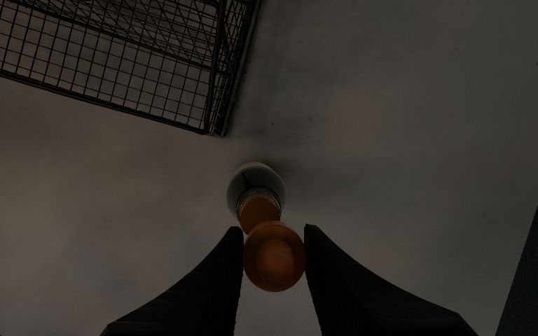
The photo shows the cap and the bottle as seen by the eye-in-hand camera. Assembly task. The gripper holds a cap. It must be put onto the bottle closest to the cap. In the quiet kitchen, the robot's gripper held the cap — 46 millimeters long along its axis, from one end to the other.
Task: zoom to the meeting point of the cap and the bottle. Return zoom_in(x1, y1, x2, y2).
zoom_in(170, 146, 360, 336)
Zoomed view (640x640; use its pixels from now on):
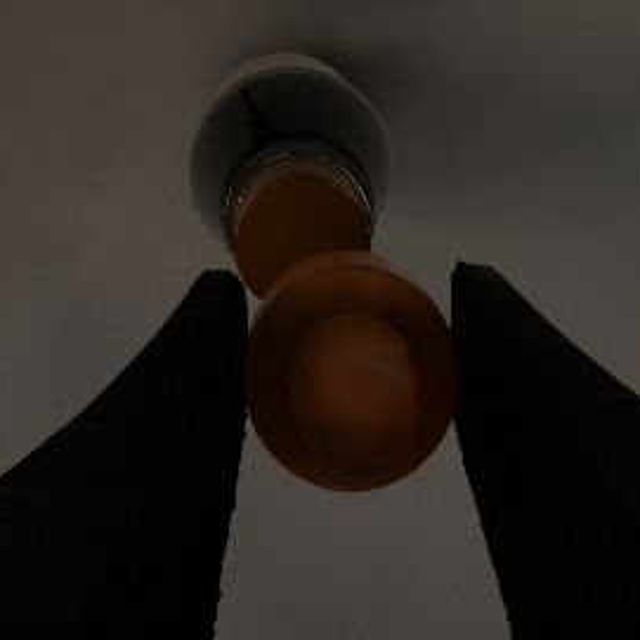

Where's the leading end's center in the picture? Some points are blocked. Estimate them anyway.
(346, 350)

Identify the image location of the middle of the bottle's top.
(303, 247)

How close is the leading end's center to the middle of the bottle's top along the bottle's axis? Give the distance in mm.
20.9 mm

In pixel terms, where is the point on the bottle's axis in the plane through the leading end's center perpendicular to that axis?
(309, 287)

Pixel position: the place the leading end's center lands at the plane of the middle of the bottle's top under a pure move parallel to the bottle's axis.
(335, 301)

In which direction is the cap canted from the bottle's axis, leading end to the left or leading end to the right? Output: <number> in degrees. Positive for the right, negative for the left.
1.0

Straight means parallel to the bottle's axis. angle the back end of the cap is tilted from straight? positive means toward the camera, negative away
+14.5°

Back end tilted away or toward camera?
toward

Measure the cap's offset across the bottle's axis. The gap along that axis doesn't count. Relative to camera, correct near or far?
Near

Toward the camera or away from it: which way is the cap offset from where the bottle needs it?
Away

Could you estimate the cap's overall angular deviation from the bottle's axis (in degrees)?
14.6°
